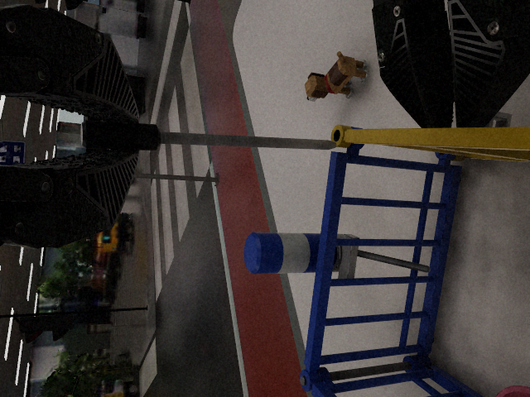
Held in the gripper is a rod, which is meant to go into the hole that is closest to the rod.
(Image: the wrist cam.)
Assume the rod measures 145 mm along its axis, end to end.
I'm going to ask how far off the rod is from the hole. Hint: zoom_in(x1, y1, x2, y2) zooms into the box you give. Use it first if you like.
zoom_in(260, 90, 360, 190)
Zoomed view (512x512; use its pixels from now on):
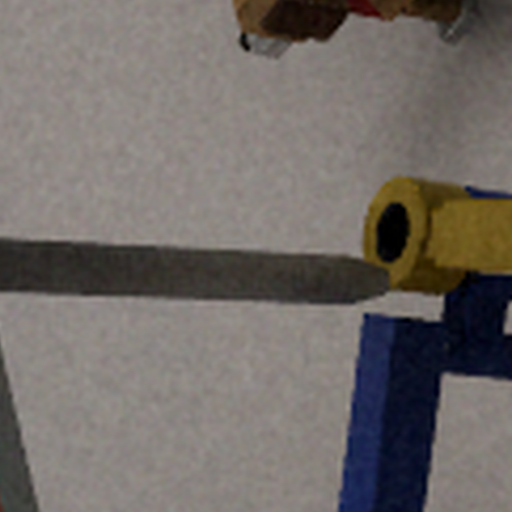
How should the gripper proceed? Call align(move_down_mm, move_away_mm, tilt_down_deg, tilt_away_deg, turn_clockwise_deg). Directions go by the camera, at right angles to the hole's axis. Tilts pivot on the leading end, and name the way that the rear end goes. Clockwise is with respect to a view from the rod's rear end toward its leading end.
align(-6.1, 2.6, -3, 5, 0)
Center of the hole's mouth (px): (391,232)
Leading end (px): (382,282)
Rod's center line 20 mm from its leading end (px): (246,276)
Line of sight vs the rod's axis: 52 deg
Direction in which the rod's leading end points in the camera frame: [0.88, -0.03, 0.47]
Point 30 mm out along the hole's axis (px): (176,204)
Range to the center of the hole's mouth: 26.6 cm
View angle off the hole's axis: 57 deg
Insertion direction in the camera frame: [0.92, 0.05, 0.40]
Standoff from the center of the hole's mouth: 1.9 mm
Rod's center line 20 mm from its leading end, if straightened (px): (239,264)
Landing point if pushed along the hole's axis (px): (395,283)
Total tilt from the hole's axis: 6 deg
